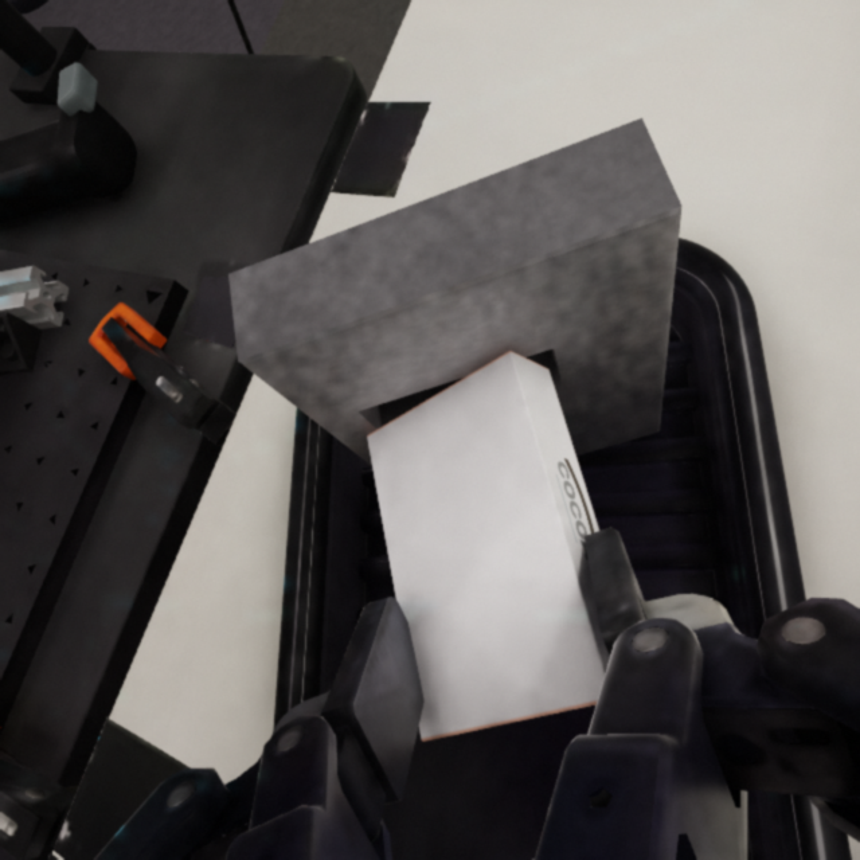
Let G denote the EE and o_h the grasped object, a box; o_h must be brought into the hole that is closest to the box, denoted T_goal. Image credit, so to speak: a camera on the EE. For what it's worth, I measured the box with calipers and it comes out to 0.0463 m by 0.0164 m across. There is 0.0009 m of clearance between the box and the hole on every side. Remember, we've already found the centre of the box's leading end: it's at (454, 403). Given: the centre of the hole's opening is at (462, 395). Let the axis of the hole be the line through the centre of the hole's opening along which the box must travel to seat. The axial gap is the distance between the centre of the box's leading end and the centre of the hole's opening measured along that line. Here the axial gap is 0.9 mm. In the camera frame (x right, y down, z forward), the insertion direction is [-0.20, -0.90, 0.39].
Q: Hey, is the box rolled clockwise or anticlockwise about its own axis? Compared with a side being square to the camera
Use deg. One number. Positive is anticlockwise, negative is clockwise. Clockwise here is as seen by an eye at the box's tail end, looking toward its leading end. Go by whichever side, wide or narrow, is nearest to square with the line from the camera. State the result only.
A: +34

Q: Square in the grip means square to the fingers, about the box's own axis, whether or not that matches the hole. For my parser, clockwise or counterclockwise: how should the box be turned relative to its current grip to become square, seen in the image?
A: clockwise

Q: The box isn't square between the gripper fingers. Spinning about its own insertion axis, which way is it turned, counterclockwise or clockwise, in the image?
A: counterclockwise

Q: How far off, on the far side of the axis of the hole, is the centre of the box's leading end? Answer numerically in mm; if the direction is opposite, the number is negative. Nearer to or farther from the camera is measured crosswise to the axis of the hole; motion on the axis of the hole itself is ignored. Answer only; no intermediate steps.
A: +1.2

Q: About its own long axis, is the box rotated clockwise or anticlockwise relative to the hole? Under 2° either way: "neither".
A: anticlockwise

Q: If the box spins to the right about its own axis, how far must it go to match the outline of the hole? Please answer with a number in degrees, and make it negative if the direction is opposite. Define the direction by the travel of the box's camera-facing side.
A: +25

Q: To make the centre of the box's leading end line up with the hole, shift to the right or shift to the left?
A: right

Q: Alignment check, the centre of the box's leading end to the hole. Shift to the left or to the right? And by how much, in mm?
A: 2.4 mm right
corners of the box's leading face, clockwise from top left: (365, 435), (510, 349), (549, 368), (409, 446)
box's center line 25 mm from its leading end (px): (477, 498)
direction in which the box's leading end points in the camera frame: [-0.20, -0.89, 0.40]
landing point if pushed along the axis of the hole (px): (453, 399)
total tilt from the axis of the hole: 1°
